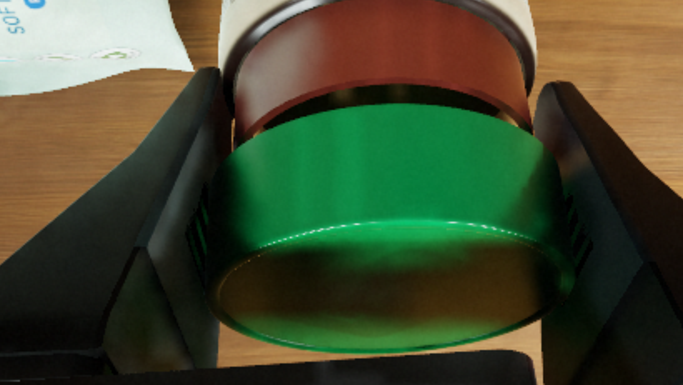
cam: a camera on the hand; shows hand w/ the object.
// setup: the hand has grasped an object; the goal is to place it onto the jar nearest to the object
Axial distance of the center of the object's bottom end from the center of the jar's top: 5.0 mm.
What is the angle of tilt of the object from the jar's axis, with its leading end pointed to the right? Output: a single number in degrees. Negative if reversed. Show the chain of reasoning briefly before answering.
Leading end at (385, 201)
20 mm back along its center line: (391, 299)
If it were straight, that would be at (392, 298)
The difference has a component of 1.8 px to the left
At about 5.53 px/mm, that's 1.8 / 5.53 = 0.3 mm
Its tail end leans asin(0.3 / 20) = 1° that way, so its leading end points to the right
Final answer: 1

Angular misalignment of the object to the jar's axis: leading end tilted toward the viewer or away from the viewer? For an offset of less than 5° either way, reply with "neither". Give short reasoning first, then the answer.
If it were straight, the object would be seen about 61° from end-on
It's seen about 63° from end-on
Its tail end leans 63 - 61 = 2° away from the viewer, so its leading end points toward the viewer
Final answer: neither

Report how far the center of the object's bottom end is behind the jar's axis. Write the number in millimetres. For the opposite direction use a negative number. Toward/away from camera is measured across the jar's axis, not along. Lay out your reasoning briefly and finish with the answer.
Leading end at (385, 201), jar at (385, 172)
Gap along the axis ≈ 5.0 mm
Pushed straight on, it lands at (384, 179)
Its miss has a component of 6.3 px away from the viewer
Scale that way ≈ 2.62 px/mm
Offset = 6.3 / 2.62 = 2.4 mm
Final answer: 2.4

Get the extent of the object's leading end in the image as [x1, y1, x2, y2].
[209, 102, 560, 268]

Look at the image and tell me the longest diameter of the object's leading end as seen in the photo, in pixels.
351 px

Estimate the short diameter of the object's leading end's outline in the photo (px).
163 px

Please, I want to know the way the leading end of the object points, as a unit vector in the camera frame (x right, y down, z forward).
[-0.05, -0.86, 0.51]
